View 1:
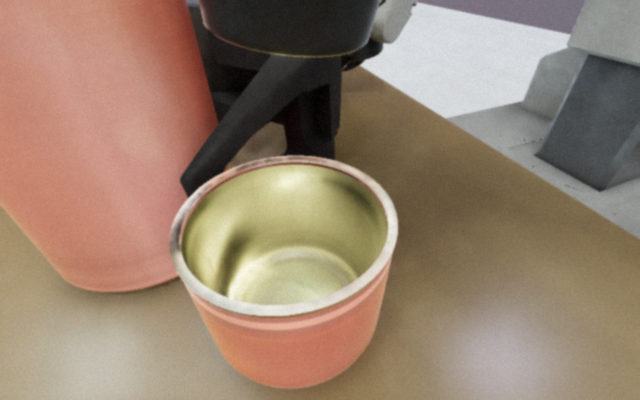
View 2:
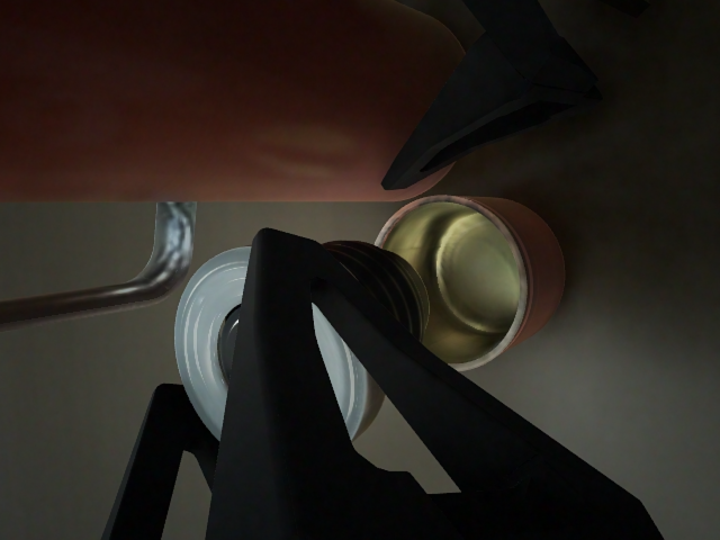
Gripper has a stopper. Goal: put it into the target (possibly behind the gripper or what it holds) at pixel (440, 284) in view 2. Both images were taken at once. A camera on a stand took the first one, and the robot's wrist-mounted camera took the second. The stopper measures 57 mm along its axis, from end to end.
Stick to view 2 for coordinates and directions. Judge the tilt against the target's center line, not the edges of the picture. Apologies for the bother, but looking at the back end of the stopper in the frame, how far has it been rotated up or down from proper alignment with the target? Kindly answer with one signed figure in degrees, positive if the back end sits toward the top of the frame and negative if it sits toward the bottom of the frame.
-7°

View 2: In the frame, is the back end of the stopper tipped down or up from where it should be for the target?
down

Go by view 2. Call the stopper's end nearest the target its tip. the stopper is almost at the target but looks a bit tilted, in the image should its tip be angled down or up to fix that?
its tip should be angled down.

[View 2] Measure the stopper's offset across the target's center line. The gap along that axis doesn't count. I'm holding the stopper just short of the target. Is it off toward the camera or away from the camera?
It's off toward the camera.

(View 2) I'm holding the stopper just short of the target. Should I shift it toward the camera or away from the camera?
I should shift it away from the camera.

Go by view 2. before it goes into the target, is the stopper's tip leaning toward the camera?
no

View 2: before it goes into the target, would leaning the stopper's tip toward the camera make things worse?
no

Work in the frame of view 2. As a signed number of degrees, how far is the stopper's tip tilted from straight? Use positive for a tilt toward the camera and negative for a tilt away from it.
-4°
